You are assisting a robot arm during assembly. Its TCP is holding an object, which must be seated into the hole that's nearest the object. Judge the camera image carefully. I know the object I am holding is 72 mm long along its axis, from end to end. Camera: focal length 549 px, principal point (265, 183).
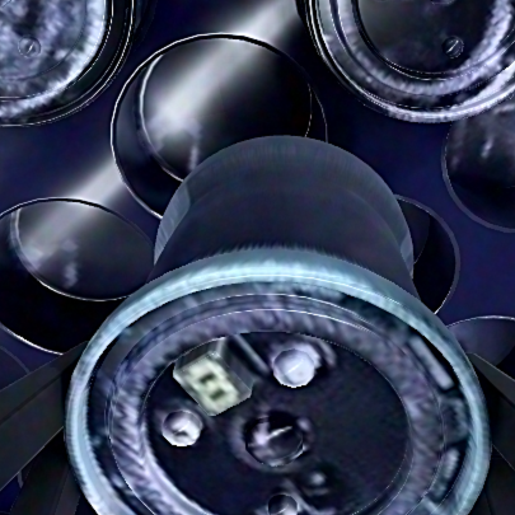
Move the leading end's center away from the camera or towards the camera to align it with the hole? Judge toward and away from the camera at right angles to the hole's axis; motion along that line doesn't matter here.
Towards

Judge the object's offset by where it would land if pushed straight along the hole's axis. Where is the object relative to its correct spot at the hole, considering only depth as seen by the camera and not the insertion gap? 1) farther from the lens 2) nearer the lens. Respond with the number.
1

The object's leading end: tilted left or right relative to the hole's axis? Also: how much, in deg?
Right, 5°

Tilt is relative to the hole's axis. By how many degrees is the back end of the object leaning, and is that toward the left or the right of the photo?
5°, toward the left.
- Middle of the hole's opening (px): (221, 144)
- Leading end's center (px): (283, 250)
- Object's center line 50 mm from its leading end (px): (277, 367)
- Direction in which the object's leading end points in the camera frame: [0.05, -0.36, 0.93]
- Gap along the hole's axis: 43.5 mm
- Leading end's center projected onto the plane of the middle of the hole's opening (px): (275, 184)
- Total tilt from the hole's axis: 7°
